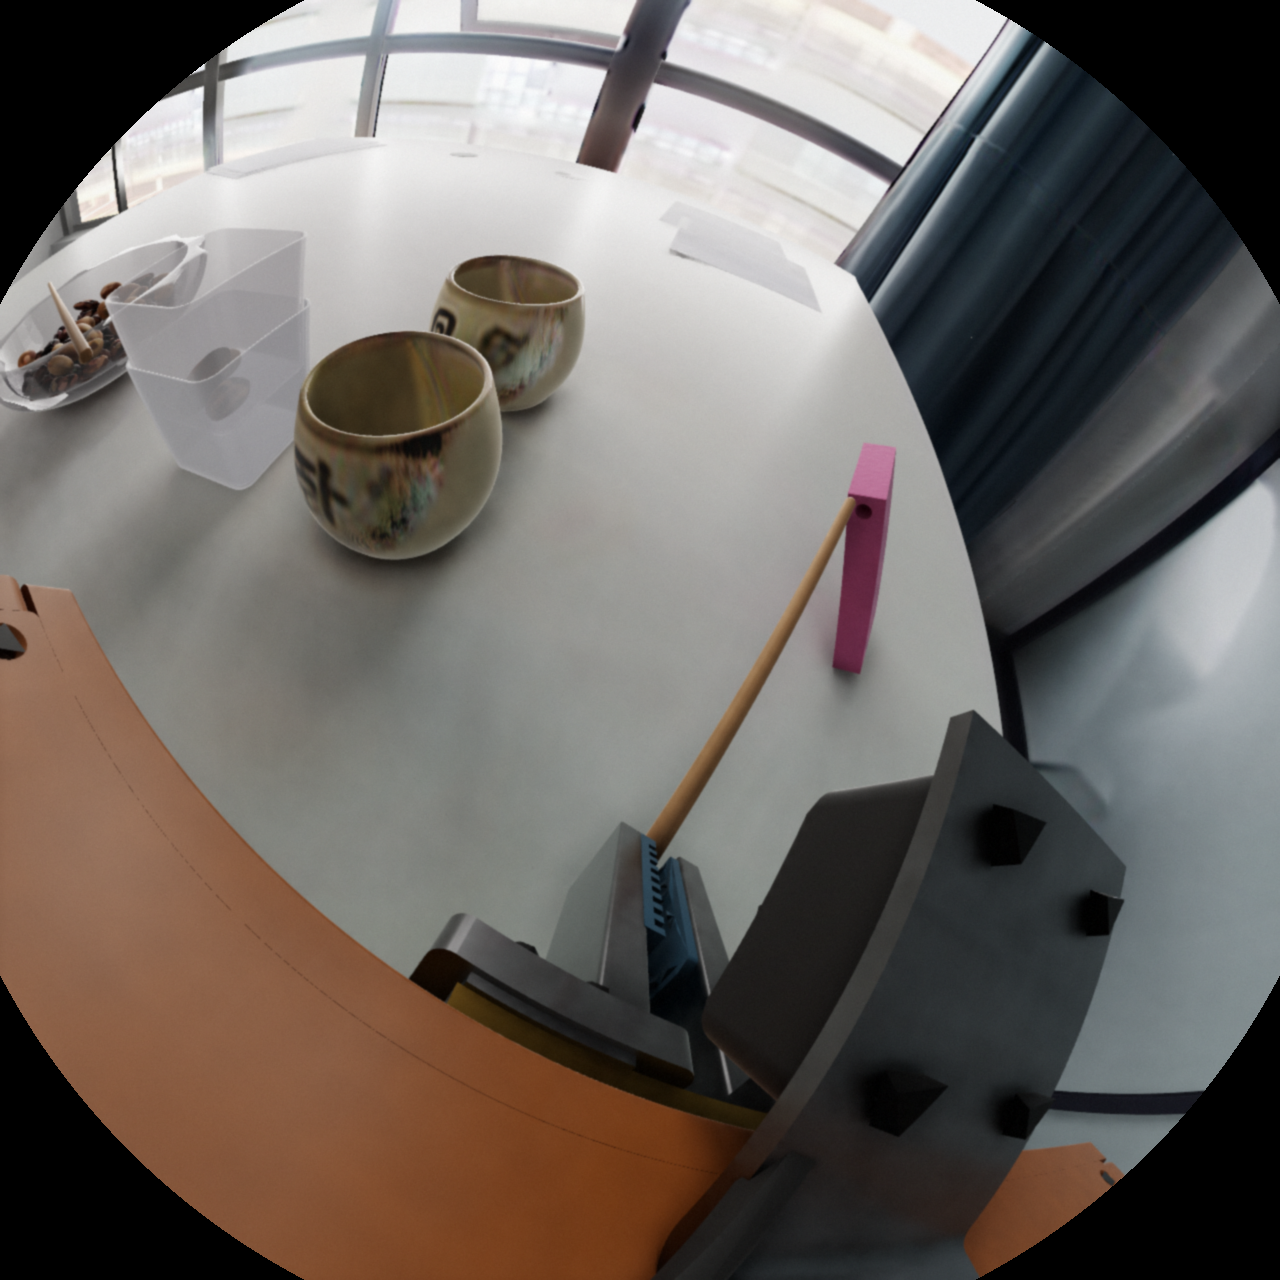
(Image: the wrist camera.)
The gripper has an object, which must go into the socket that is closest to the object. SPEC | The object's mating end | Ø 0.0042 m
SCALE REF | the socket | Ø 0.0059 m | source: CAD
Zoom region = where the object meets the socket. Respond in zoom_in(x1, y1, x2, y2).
zoom_in(820, 430, 960, 570)
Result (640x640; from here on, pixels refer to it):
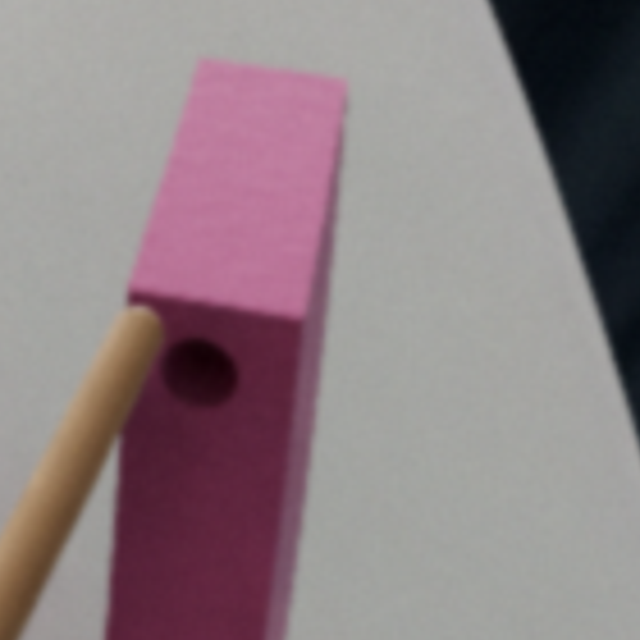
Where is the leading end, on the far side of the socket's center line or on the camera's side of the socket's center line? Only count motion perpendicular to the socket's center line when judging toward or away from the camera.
Camera's side
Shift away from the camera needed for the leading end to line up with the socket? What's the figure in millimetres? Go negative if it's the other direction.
6.1
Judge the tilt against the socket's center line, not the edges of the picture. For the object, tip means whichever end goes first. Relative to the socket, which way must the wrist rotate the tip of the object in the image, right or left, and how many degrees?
Left, 7 degrees
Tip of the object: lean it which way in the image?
Left
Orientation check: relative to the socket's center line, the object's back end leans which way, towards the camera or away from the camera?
Away
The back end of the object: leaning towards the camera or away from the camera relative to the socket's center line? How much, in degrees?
Away, 16 degrees
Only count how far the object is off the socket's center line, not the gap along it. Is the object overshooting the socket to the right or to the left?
left
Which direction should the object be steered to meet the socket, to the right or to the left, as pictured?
It should be steered to the right.
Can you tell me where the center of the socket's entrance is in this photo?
(199, 373)
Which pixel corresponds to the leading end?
(145, 316)
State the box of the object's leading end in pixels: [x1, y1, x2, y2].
[120, 296, 169, 336]
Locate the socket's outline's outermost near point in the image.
(209, 341)
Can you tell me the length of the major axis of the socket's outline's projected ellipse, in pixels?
79 px
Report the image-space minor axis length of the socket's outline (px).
66 px
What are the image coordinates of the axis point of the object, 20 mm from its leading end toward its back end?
(47, 513)
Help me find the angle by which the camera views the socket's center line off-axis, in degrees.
32 degrees
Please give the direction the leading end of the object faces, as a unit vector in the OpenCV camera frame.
[0.54, -0.79, 0.27]
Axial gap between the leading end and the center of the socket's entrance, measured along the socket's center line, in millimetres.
4.6 mm
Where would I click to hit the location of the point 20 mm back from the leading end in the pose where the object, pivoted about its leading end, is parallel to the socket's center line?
(96, 469)
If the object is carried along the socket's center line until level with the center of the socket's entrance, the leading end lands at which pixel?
(154, 285)
